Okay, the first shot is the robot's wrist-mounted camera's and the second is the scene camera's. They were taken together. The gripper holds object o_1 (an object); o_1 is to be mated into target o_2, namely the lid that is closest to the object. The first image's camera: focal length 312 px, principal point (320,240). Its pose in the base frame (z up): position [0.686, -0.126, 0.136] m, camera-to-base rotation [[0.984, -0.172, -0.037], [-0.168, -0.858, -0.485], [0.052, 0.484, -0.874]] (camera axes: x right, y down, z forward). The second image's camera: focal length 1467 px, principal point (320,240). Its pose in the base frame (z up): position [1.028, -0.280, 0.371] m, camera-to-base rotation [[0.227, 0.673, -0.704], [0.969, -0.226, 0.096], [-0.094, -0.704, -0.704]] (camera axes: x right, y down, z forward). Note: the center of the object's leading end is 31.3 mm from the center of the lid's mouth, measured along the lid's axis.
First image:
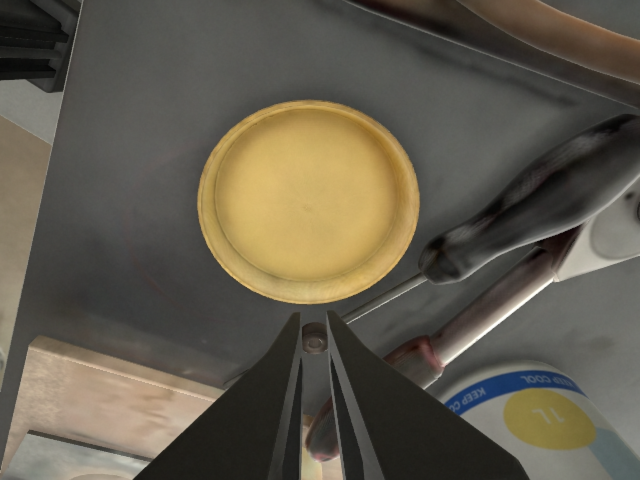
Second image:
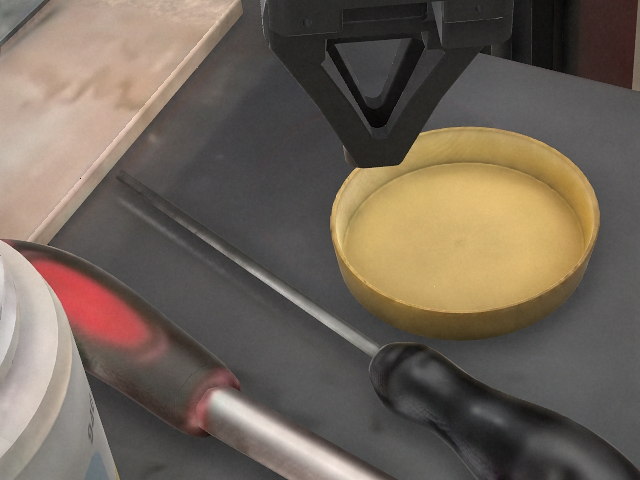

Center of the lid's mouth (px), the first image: (310,219)
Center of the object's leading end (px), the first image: (314,332)
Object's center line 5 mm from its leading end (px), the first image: (315,342)
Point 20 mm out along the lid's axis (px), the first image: (312,243)
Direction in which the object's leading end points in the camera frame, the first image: [-0.06, -0.51, 0.86]
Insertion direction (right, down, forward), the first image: [-0.05, -0.48, 0.87]
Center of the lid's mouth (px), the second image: (463,214)
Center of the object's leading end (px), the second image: (362,157)
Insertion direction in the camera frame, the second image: [0.09, 0.70, 0.70]
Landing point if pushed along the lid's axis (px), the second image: (369,224)
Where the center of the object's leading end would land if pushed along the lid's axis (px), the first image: (312,282)
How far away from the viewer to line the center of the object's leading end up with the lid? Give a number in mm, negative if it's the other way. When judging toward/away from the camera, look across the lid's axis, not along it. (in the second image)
+2.2
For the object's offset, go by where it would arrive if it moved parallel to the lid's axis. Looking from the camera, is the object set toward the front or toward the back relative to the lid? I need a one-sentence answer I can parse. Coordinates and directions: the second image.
It is set toward the front.
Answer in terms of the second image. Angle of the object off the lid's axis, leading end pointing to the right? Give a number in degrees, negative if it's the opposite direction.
+2
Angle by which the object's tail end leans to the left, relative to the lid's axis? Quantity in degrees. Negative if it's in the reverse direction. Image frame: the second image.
+2
